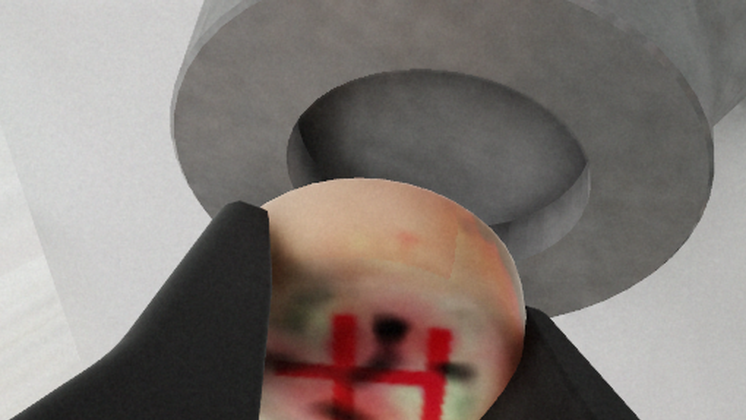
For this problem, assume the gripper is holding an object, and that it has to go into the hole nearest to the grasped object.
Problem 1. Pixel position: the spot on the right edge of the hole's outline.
[586, 204]
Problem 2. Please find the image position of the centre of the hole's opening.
[437, 180]
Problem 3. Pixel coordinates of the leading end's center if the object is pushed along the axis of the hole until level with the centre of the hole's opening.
[397, 139]
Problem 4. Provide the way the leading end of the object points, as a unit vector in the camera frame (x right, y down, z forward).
[0.04, -0.70, 0.71]
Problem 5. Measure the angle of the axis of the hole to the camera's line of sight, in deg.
50°
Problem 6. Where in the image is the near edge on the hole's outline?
[457, 72]
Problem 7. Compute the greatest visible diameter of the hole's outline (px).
305 px
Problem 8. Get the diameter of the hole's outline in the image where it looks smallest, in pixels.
198 px
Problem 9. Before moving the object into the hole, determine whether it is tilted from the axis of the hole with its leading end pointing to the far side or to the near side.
far side
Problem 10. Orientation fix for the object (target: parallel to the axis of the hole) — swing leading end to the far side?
no
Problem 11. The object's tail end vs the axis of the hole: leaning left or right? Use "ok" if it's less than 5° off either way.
ok
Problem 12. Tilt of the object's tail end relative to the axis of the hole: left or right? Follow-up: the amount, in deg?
right, 3°
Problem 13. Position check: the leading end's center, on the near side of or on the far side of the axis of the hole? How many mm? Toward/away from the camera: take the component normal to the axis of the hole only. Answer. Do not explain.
near side, 5.2 mm
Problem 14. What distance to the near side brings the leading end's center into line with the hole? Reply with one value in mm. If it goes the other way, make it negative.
-5.2
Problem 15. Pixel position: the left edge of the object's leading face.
[223, 264]
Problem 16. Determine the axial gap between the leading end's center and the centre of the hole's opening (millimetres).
17.1 mm
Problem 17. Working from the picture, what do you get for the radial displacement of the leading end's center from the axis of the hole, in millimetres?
6.9 mm
